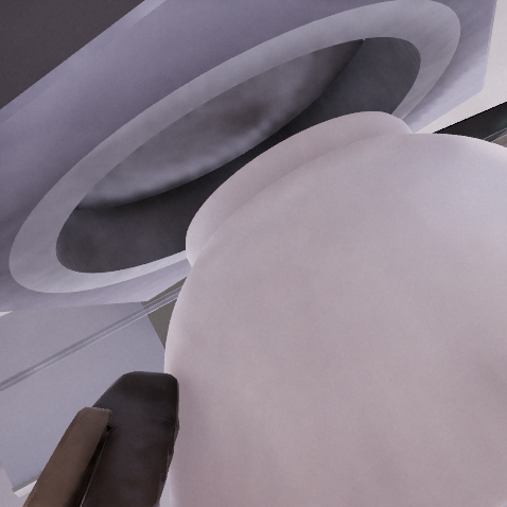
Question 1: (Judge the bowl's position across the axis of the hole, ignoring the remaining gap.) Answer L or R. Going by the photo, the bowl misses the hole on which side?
R

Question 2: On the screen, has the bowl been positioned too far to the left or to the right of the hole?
It has been positioned too far to the right.

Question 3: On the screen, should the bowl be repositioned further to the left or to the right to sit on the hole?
It should be repositioned further to the left.

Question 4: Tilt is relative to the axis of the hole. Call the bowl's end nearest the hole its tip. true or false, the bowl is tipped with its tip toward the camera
false

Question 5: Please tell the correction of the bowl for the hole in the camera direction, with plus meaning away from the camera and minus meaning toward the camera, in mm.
-14.7 mm

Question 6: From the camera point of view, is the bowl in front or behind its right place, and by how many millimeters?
Behind, 14.7 mm
